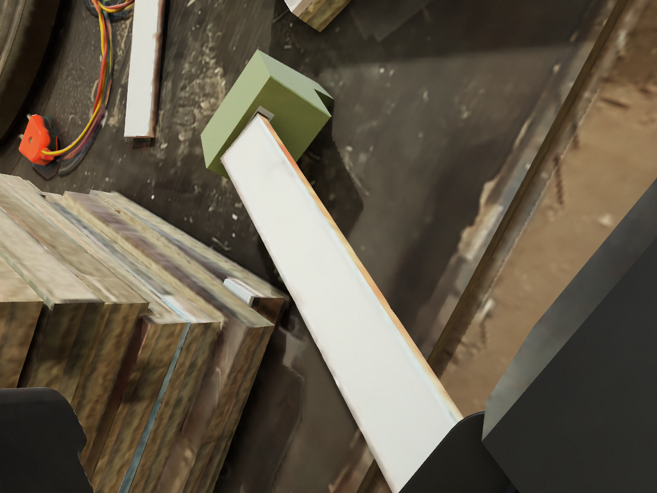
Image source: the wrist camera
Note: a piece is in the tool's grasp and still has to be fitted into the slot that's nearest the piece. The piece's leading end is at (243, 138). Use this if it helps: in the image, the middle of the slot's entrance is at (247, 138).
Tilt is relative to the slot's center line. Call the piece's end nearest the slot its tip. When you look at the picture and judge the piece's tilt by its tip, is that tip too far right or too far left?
The tip is too far left.
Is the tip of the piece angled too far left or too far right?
Too far left
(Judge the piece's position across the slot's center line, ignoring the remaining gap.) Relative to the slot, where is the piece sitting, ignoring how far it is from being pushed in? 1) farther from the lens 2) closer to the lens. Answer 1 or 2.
2
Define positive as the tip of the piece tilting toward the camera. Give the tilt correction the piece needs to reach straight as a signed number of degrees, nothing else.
-11
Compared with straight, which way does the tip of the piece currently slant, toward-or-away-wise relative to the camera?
Toward the camera
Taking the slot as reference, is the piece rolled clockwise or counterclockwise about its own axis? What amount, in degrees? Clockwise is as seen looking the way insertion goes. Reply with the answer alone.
clockwise, 5°
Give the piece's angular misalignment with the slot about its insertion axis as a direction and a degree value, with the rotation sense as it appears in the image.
clockwise 5 deg
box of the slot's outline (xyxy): [224, 110, 270, 165]
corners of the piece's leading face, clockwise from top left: (257, 113), (267, 119), (229, 163), (219, 158)
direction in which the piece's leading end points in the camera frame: [-0.42, -0.68, 0.61]
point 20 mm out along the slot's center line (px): (253, 158)
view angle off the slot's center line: 27°
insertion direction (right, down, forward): [-0.26, -0.59, 0.76]
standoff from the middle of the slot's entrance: 10 mm
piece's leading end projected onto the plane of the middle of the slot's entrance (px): (240, 129)
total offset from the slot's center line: 6 mm
